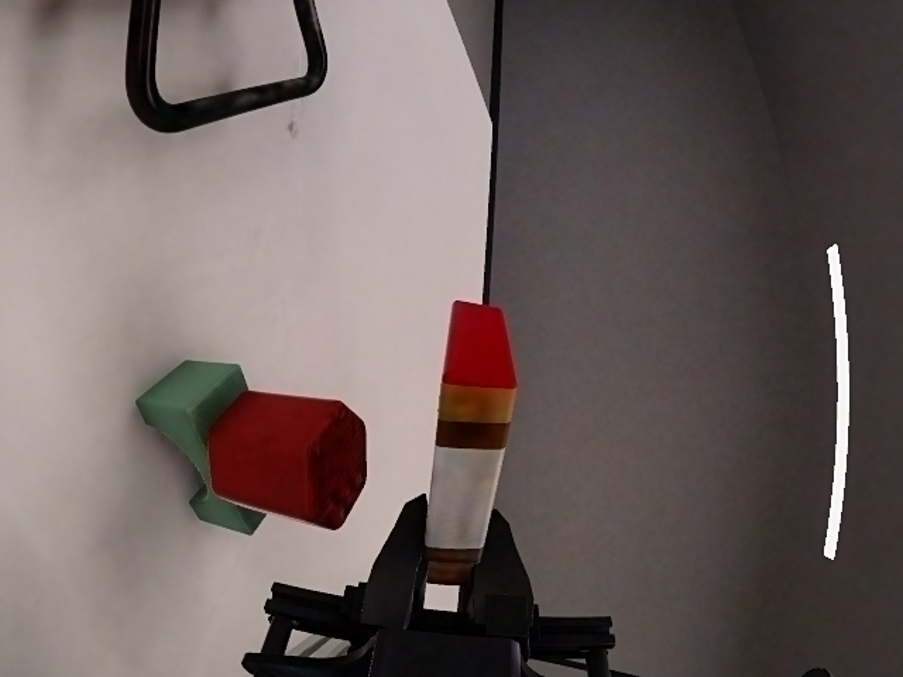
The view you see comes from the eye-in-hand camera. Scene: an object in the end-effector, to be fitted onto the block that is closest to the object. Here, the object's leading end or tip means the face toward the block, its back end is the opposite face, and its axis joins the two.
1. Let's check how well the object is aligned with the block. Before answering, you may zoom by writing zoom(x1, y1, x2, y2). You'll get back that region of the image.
zoom(250, 140, 640, 530)
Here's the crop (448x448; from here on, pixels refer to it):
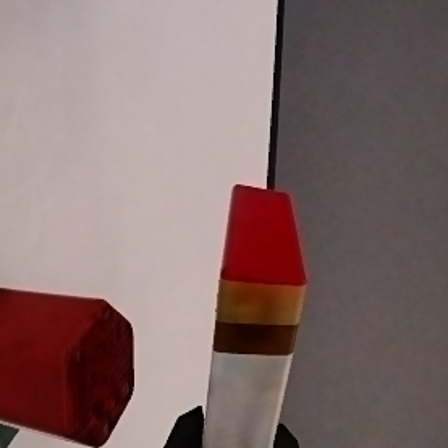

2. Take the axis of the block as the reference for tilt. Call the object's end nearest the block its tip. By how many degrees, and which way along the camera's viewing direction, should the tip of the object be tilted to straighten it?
16.4° away from the camera

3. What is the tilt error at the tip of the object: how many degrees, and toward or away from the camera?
16.4° toward the camera

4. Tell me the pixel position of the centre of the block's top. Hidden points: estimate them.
(106, 374)

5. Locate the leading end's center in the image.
(211, 349)

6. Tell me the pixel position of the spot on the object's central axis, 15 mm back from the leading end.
(269, 355)

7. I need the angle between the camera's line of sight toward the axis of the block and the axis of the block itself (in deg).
62.2 degrees

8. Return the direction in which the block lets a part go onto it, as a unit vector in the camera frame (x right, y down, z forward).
[-0.96, -0.03, 0.27]

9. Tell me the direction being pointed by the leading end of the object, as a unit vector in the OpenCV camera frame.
[-0.99, -0.11, 0.00]

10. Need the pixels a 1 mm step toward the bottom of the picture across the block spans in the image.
3.5

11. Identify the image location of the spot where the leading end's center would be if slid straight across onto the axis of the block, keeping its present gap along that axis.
(208, 389)

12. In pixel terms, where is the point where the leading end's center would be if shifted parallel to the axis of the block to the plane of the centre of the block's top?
(109, 337)

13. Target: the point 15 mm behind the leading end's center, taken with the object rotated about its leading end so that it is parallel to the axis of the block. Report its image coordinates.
(268, 355)
